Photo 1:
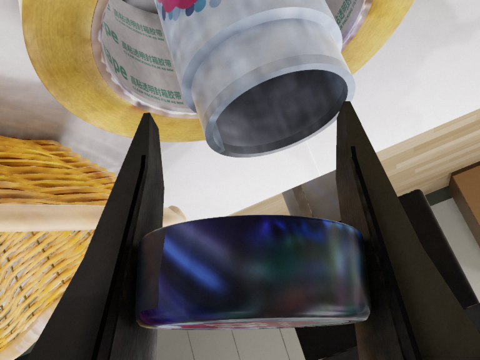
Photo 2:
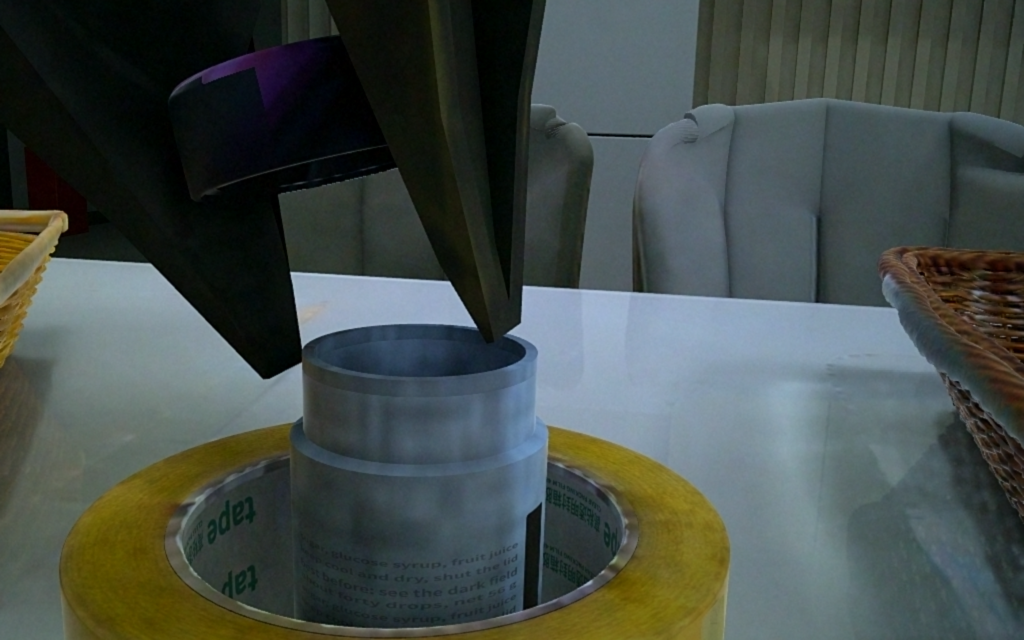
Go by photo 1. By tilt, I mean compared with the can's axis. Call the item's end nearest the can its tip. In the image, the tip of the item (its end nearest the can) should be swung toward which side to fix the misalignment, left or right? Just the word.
left
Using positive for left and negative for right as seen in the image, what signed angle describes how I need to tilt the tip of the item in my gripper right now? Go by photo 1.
16°
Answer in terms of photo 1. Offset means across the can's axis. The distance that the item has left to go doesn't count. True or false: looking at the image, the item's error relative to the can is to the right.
False
